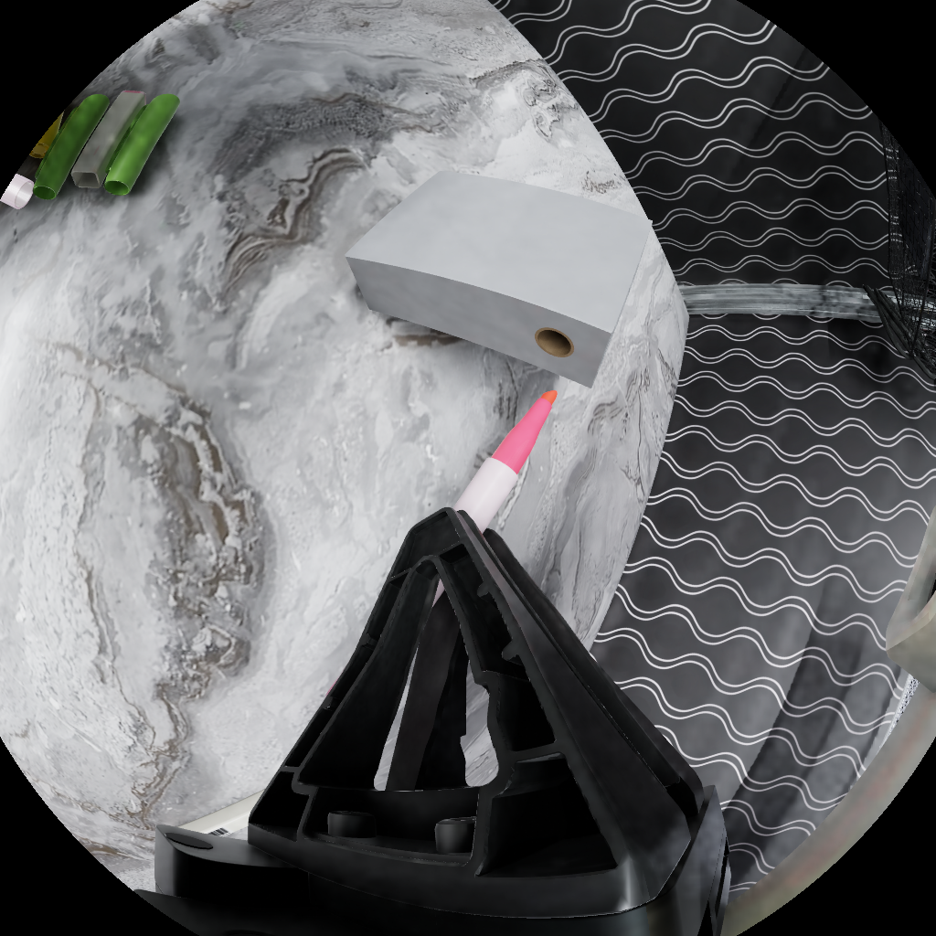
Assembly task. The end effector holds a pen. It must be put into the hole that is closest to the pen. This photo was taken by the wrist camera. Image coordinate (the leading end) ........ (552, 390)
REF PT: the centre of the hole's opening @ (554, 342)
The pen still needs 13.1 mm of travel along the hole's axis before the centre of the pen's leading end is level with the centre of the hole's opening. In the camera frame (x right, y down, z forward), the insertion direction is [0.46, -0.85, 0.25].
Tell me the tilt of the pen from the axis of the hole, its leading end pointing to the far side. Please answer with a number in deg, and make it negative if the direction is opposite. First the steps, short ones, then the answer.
If it were straight, the pen would be seen about 59° from end-on
It's seen about 60° from end-on
Its rear end leans 60 - 59 = 1° to the far side, so its leading end points to the near side
Answer: -1
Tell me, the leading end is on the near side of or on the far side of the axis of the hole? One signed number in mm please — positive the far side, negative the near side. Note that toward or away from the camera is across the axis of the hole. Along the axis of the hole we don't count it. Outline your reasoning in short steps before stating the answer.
Leading end at (552, 390), hole at (554, 342)
Gap along the axis ≈ 13.1 mm
Pushed straight in, it lands at (568, 357)
Its miss has a component of 6.5 px to the far side
Scale that way ≈ 2.0 px/mm
Offset = 6.5 / 2.0 = 3.2 mm
Answer: 3.2
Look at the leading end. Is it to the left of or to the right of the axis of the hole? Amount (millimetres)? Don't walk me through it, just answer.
5.7 mm right
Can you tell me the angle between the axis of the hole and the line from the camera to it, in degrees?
52
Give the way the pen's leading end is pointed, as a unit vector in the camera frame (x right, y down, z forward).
[0.55, -0.80, 0.22]
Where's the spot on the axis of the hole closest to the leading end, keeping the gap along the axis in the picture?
(537, 376)
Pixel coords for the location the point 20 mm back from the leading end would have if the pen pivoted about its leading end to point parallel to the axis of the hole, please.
(523, 449)
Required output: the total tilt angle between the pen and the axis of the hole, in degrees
6
